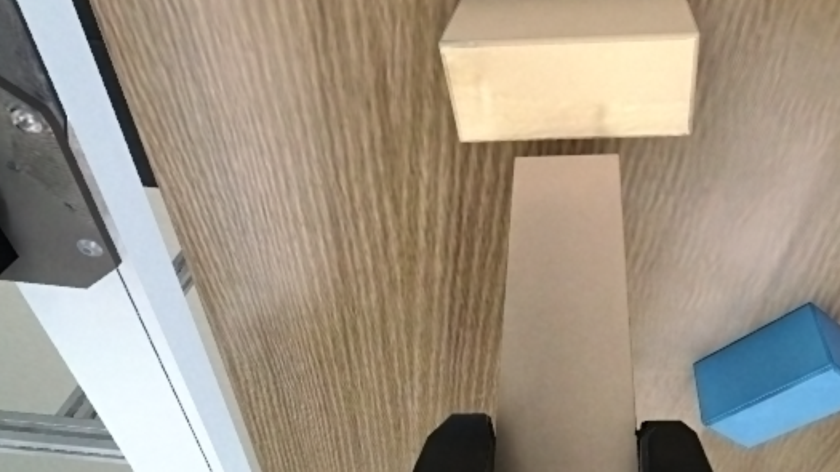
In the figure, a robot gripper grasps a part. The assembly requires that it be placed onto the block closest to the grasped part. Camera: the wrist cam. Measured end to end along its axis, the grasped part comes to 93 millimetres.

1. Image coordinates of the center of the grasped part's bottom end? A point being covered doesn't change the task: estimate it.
(568, 176)
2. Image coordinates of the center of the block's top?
(570, 92)
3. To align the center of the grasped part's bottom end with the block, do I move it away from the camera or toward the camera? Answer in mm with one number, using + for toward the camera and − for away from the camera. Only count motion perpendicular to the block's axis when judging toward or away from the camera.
25.4
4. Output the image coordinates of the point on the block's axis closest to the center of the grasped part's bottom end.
(570, 98)
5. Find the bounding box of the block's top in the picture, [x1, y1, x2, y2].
[436, 32, 701, 144]
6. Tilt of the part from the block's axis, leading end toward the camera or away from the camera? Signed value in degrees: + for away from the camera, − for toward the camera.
-12
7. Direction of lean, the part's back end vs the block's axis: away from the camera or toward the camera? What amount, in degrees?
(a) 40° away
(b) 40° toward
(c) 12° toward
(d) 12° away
d
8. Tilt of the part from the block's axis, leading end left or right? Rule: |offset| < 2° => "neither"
neither
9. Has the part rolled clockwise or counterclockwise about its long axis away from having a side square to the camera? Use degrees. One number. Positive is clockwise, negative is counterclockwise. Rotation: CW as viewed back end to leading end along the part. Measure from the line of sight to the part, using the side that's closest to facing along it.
-4
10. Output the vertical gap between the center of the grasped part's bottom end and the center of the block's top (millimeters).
2.5 mm
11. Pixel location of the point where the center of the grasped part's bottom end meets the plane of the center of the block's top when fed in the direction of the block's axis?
(568, 170)
